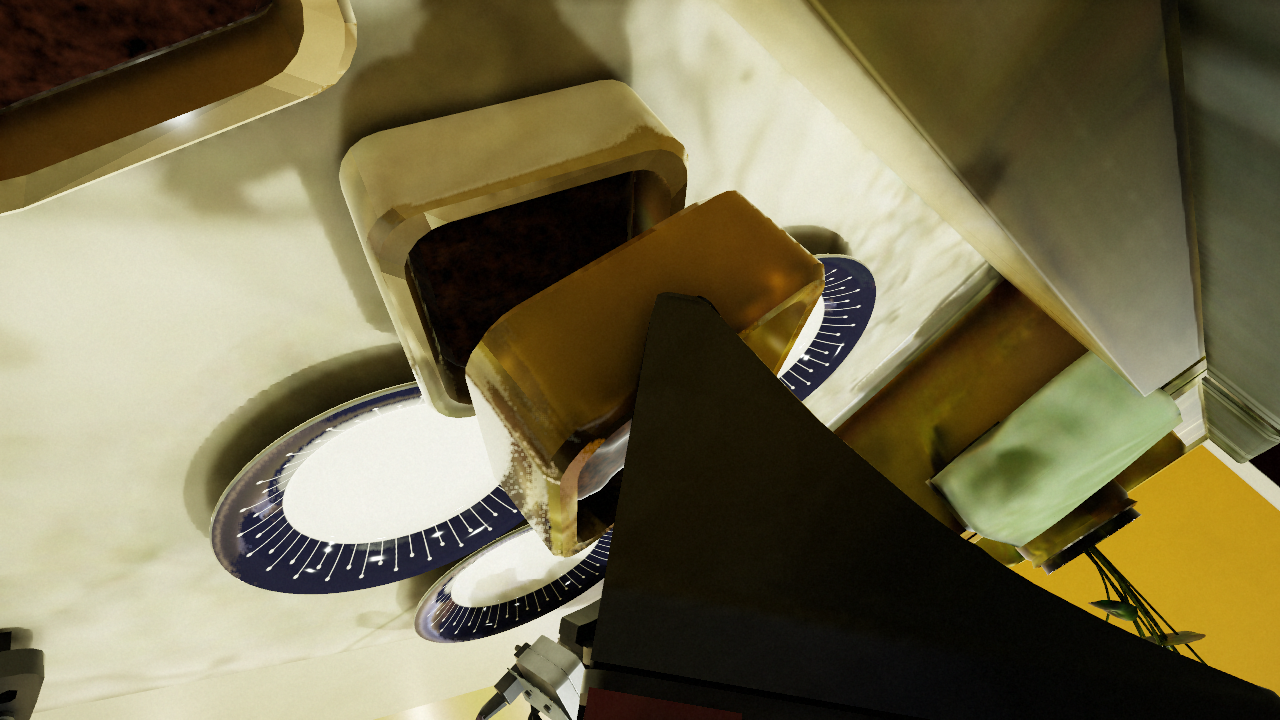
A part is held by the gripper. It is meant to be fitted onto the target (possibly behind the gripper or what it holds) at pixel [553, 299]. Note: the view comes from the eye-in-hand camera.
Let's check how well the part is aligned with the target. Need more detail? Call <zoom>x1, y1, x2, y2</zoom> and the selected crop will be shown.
<zoom>230, 0, 900, 670</zoom>
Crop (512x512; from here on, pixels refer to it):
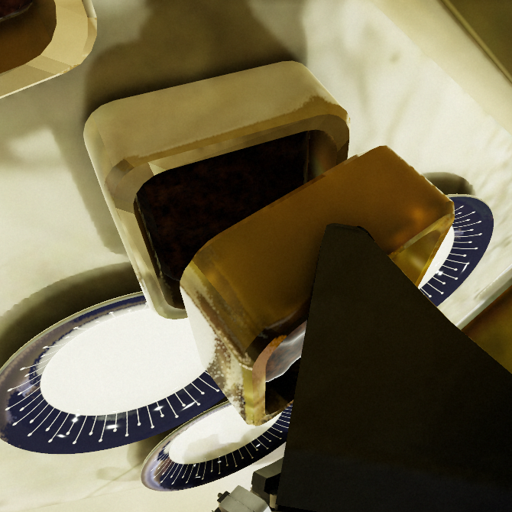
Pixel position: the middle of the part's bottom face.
(285, 260)
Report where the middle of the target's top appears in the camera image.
(247, 228)
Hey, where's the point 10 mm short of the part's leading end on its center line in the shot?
(301, 277)
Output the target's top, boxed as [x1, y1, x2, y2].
[98, 102, 355, 329]
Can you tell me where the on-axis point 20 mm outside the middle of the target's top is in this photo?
(267, 263)
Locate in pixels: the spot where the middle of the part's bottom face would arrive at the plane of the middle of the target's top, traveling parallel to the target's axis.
(269, 233)
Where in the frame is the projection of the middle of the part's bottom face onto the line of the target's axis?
(263, 256)
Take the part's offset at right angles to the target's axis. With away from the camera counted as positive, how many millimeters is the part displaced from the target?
10 mm
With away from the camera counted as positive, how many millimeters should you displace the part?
-10 mm
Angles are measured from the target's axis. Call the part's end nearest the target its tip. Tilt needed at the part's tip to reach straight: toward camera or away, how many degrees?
Away, 11°
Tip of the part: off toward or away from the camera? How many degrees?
Toward, 11°
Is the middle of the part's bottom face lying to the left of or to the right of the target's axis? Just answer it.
Right
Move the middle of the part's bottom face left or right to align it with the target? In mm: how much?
7 mm left
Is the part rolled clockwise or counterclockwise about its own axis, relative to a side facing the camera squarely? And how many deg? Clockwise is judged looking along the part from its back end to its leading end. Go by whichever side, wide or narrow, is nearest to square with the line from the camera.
23 deg clockwise
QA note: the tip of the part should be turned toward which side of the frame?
Right
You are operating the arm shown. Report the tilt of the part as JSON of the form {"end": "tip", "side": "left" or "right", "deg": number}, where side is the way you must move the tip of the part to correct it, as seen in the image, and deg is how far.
{"end": "tip", "side": "right", "deg": 11}
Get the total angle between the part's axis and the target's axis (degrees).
15
